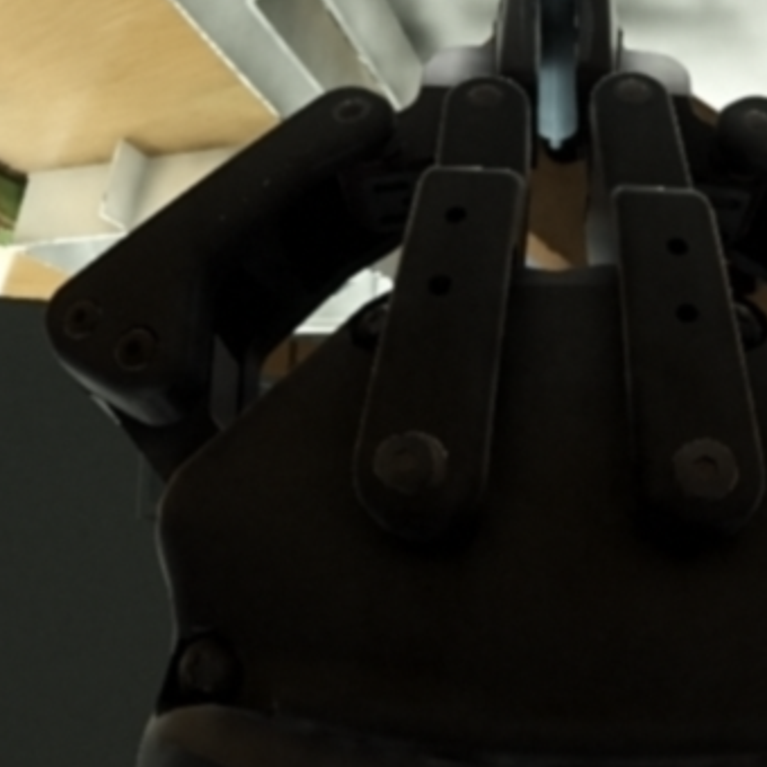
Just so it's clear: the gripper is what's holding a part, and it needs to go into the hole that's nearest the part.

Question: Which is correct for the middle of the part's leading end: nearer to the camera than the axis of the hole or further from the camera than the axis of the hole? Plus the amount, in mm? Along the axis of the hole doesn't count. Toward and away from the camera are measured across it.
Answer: 1.5 mm nearer
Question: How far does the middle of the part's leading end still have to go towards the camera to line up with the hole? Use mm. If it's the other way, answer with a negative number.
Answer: -1.5
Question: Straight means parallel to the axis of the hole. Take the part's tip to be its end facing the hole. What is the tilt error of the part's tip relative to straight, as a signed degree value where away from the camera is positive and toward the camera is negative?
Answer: -22.1°
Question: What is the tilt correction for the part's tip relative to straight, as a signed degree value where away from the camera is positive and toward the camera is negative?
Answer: +22.1°
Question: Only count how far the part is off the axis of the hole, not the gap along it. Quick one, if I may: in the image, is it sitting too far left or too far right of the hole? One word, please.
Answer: left
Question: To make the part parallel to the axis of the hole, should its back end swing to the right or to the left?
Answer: Left
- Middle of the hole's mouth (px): (565, 143)
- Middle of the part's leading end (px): (555, 147)
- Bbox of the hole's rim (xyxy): [542, 123, 587, 164]
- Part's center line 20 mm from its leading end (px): (557, 79)
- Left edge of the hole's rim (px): (542, 143)
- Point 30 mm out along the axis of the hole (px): (565, 78)
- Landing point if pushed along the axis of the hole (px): (555, 149)
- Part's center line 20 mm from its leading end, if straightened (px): (554, 105)
